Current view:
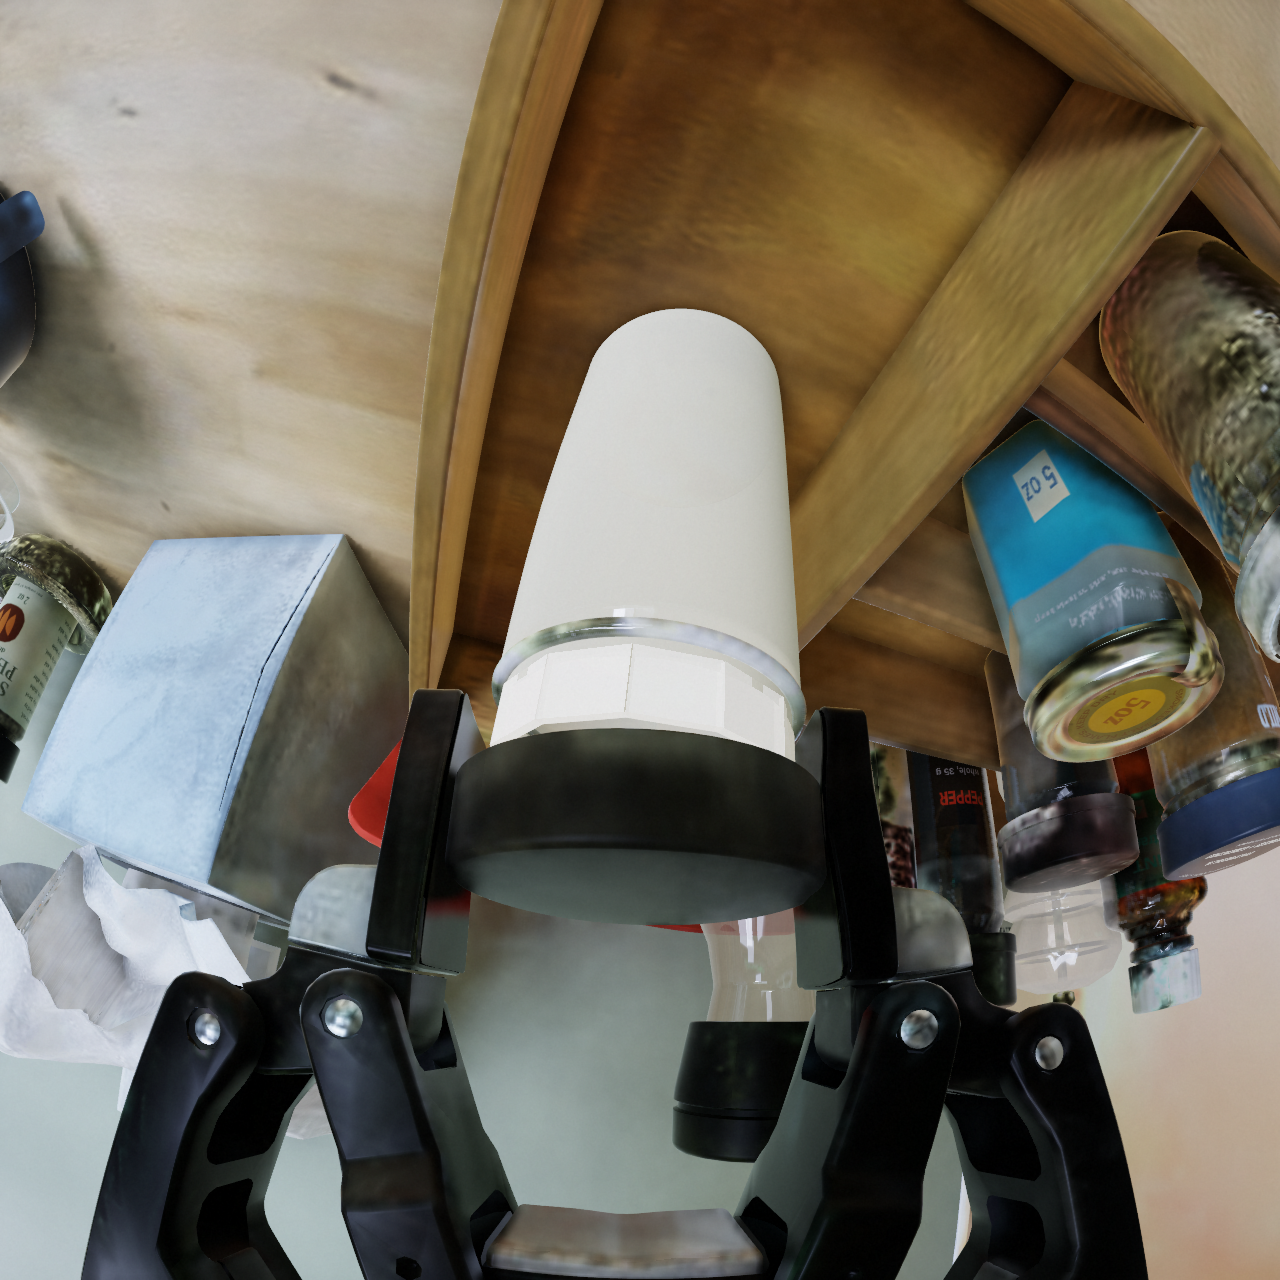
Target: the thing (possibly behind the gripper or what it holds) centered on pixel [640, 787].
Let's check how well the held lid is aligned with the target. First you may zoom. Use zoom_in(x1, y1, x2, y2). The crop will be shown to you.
zoom_in(310, 520, 810, 1020)
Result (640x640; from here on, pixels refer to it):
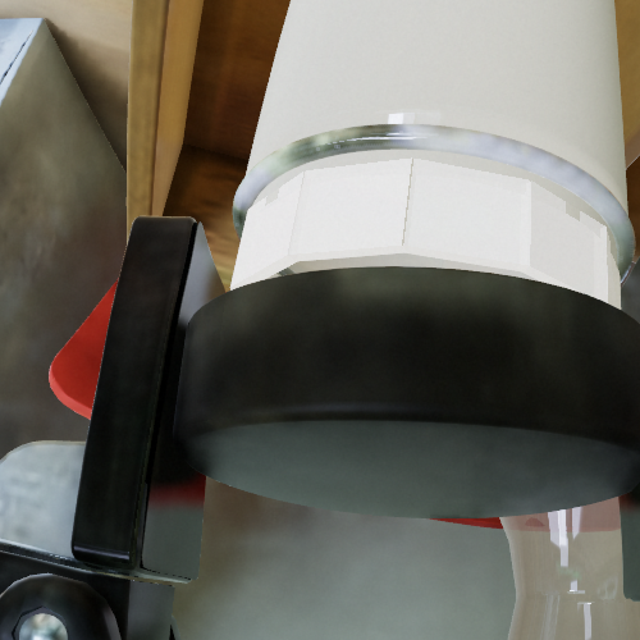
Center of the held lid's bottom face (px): (419, 365)
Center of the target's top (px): (422, 341)
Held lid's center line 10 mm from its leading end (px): (417, 453)
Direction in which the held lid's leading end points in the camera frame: [0.03, -0.82, 0.57]
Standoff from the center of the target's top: 3.5 mm
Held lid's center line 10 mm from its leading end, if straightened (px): (411, 452)
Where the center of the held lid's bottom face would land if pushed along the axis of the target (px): (422, 335)

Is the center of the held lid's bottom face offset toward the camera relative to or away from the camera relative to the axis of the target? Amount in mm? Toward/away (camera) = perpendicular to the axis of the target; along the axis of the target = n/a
Toward, 1.8 mm

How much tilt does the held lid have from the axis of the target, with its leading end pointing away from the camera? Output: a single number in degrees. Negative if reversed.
-1

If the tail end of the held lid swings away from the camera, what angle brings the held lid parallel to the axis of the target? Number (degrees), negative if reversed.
-1

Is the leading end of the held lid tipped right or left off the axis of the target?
Left

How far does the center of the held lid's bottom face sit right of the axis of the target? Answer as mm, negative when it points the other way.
-0.1
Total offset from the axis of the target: 1.8 mm
